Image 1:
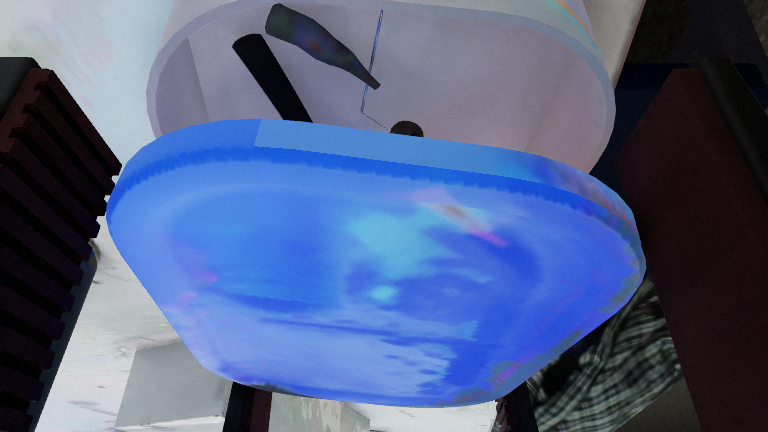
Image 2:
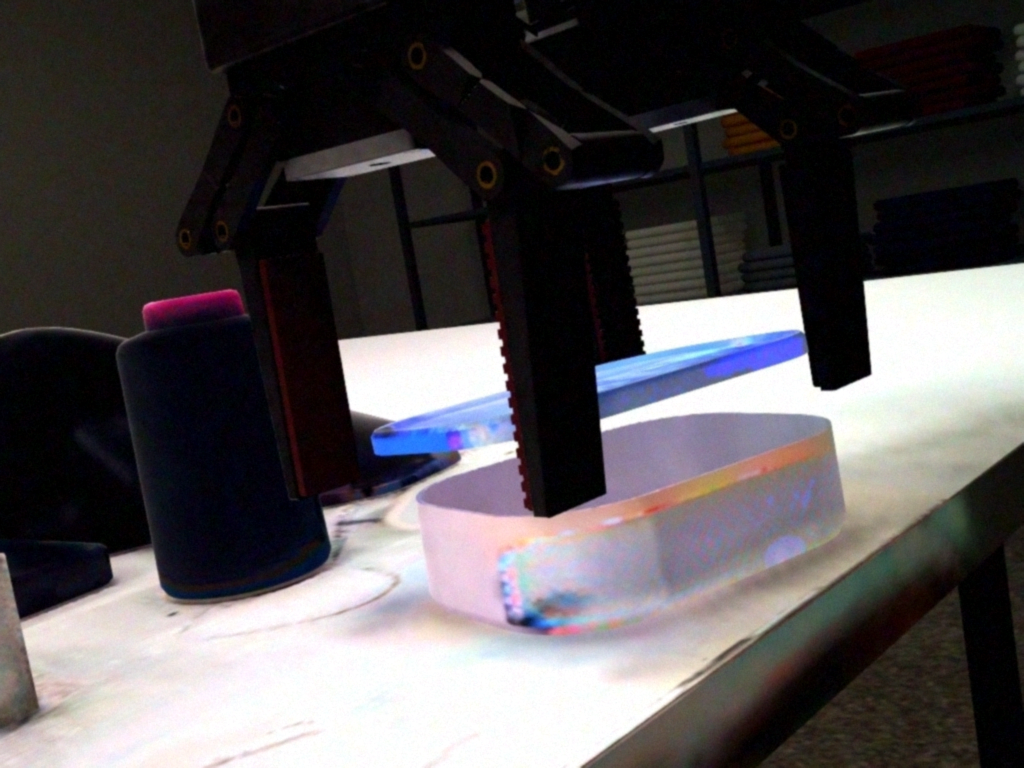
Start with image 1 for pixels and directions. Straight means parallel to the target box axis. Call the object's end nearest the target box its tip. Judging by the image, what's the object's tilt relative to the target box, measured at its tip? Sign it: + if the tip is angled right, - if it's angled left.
5°
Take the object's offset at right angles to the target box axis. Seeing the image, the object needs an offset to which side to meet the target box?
The right
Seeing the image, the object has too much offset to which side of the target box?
The left
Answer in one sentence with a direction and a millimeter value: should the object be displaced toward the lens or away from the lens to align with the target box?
It should be displaced 8.4 mm toward the lens.
